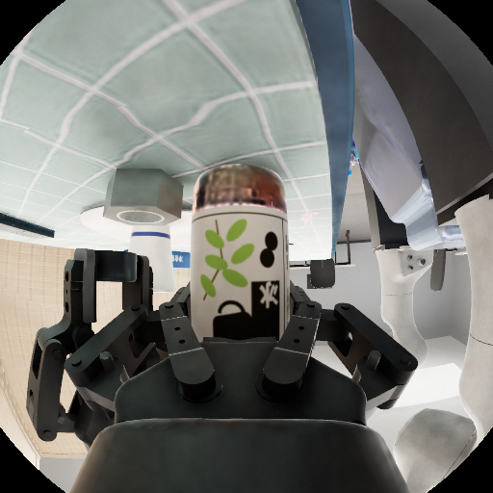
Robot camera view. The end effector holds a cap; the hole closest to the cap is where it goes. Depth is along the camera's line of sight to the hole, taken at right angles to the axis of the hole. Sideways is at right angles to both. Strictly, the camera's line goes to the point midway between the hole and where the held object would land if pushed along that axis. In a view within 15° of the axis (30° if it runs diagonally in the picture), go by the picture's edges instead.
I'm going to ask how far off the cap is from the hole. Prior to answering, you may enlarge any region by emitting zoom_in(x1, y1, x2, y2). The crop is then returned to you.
zoom_in(40, 150, 200, 310)
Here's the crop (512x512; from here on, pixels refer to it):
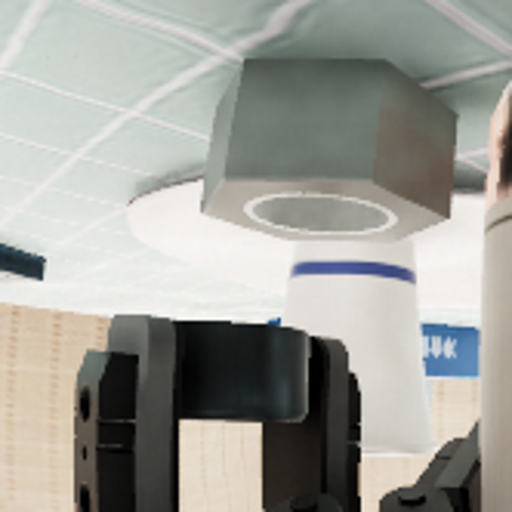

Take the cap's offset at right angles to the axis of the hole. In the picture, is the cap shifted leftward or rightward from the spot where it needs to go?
It's shifted leftward.

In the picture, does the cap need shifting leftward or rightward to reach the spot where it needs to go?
It needs shifting rightward.

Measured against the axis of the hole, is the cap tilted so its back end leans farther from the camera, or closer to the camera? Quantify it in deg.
0 degrees

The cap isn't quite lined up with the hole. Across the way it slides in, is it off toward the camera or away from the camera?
toward

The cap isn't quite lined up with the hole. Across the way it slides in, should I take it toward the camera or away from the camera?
away
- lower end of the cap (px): [231, 329]
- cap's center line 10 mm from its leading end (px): [229, 383]
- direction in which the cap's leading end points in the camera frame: [-0.02, -0.99, 0.13]

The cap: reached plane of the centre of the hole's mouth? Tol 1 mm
no
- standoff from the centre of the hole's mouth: 0.0273 m
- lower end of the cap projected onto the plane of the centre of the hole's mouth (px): [244, 185]
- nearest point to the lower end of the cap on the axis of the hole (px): [312, 340]
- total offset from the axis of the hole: 0.0250 m
